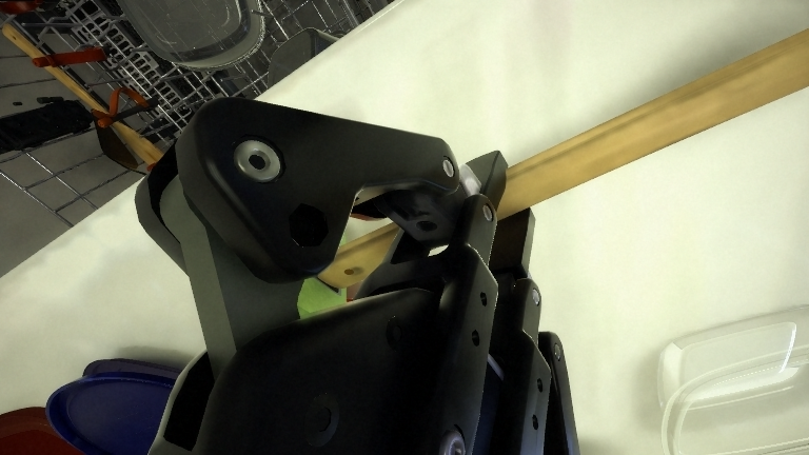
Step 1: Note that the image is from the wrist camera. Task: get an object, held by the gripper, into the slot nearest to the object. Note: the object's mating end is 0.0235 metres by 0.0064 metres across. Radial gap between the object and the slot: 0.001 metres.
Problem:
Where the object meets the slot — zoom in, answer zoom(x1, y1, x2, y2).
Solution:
zoom(290, 210, 430, 350)
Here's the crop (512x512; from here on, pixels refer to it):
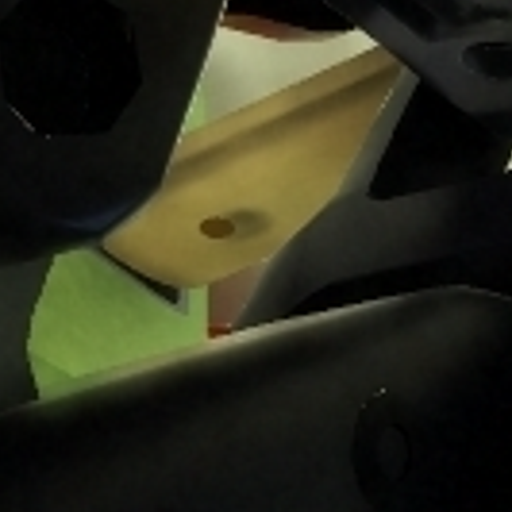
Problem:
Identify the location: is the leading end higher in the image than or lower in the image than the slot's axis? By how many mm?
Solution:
0 mm
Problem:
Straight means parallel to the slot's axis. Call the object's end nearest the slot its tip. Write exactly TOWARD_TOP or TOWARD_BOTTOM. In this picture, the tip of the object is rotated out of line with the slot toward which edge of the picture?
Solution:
TOWARD_TOP
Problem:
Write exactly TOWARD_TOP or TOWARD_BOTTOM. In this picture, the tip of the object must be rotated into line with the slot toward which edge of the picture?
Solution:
TOWARD_BOTTOM
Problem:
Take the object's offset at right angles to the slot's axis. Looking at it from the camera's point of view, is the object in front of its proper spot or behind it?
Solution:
front
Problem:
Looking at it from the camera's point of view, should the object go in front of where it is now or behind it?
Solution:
behind
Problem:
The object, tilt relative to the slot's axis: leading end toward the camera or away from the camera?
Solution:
Away
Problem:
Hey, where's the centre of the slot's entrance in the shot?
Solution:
[123, 244]
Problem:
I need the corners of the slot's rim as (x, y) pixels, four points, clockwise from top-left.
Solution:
[63, 176], [179, 262], [178, 309], [58, 224]
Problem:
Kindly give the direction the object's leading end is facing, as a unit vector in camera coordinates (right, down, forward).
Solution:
[-0.84, 0.40, 0.36]
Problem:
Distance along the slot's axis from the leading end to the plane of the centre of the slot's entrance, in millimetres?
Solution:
4 mm
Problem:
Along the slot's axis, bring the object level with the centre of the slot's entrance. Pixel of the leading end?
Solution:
[101, 257]
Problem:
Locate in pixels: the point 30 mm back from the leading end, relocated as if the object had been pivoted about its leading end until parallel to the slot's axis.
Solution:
[311, 152]
